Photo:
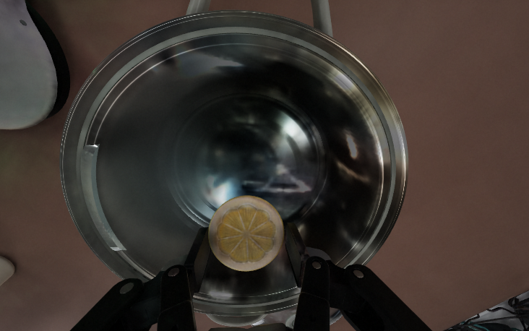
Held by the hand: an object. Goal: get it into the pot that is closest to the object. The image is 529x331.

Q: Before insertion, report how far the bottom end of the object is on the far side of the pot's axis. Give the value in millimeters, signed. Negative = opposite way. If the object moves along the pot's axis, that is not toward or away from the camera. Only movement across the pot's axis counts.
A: 12.5
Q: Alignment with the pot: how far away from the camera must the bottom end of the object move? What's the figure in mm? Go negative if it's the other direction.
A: -12.5
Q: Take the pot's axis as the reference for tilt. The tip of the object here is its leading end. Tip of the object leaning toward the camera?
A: No
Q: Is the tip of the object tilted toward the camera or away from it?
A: away
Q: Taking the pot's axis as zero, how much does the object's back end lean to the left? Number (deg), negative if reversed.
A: 2
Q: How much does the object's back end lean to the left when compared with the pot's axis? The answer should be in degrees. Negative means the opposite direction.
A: 2
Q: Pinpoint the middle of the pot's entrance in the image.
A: [246, 210]
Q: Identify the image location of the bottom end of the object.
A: [246, 232]
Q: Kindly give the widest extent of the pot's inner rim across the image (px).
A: 280 px
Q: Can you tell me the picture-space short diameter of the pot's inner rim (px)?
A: 245 px
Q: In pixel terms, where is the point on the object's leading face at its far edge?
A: [245, 268]
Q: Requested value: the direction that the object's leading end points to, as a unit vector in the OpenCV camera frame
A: [-0.04, -0.03, 1.00]
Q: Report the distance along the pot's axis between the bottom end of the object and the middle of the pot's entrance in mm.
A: 10.6 mm
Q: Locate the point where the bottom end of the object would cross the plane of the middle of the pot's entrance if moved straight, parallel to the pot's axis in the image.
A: [246, 223]
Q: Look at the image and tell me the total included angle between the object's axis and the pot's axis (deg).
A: 21°
